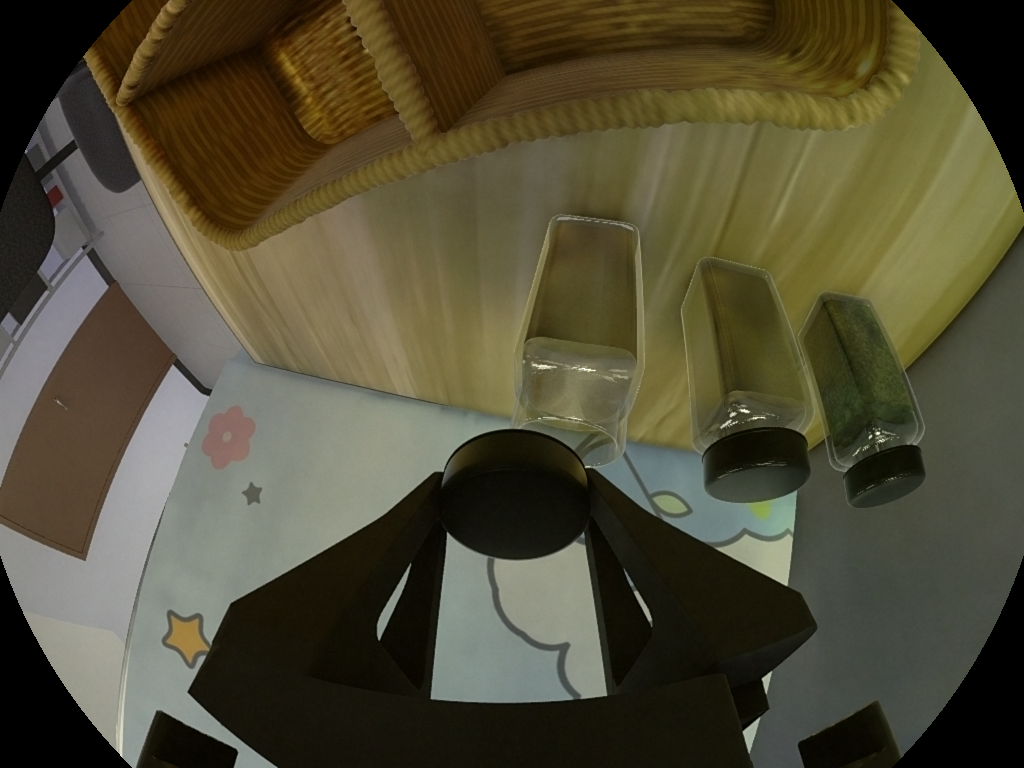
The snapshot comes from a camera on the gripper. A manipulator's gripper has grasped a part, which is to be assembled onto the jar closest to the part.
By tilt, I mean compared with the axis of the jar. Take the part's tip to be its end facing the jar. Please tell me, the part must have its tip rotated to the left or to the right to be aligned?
To the right.
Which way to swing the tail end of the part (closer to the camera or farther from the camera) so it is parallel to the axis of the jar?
farther
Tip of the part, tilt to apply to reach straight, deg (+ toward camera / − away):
28°
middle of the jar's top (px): [566, 446]
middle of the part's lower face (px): [515, 486]
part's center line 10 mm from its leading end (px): [514, 511]
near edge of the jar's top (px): [574, 418]
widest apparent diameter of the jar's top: 118 px
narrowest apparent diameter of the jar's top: 51 px
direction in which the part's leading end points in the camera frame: [0.04, -0.48, 0.87]
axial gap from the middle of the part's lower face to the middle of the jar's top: 16.1 mm
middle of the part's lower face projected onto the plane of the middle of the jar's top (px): [525, 439]
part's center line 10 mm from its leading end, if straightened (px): [508, 518]
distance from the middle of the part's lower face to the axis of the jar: 13.2 mm
